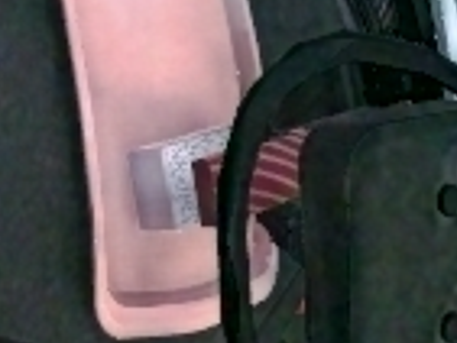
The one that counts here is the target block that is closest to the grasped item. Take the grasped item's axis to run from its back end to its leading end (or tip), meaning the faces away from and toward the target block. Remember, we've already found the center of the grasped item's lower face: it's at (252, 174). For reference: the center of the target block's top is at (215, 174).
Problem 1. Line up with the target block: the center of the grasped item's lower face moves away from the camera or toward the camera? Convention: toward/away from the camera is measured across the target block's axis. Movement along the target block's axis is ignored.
Away
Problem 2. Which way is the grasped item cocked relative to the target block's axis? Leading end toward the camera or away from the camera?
Away
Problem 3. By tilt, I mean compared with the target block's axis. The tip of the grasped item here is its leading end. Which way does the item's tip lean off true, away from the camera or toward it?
Away
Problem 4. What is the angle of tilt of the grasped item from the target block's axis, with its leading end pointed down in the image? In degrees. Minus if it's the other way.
-1
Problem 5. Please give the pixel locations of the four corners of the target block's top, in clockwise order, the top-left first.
(162, 146), (245, 121), (258, 198), (176, 234)
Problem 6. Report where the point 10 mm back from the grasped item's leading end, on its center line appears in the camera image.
(269, 173)
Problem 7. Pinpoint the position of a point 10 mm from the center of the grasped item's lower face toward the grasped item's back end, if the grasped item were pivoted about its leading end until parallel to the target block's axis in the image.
(271, 172)
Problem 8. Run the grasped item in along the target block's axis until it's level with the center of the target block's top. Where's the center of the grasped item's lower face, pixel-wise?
(197, 178)
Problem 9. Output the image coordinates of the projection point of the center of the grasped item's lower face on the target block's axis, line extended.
(269, 170)
